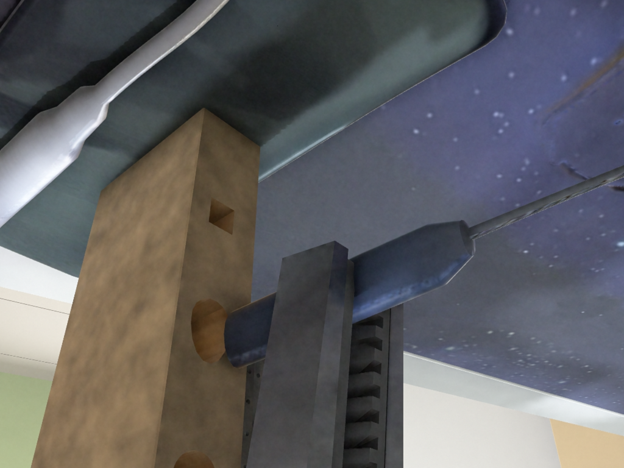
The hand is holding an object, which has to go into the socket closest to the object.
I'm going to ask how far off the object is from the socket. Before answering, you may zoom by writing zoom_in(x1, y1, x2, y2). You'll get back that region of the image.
zoom_in(140, 168, 440, 468)
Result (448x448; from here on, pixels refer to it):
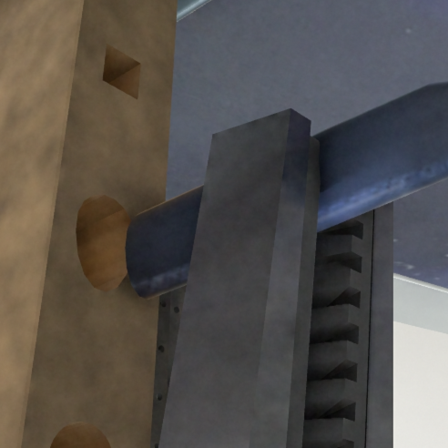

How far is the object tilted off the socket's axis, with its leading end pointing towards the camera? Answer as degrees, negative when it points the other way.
-1

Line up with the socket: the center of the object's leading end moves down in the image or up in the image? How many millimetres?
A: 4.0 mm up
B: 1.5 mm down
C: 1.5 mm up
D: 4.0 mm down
A

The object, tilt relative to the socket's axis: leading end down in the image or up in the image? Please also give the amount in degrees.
0°

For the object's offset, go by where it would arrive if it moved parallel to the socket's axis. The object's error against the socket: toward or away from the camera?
Away

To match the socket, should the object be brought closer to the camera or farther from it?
Closer

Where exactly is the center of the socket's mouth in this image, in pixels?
[104, 241]

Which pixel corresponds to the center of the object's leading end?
[143, 256]

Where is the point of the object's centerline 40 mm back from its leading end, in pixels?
[379, 158]

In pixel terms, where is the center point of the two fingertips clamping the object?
[304, 161]

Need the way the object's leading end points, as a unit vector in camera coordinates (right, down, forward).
[-0.73, 0.38, 0.56]

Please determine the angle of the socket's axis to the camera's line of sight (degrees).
44°

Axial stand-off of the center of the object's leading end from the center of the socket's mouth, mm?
1.1 mm

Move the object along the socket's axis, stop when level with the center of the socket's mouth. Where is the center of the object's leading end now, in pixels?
[138, 259]
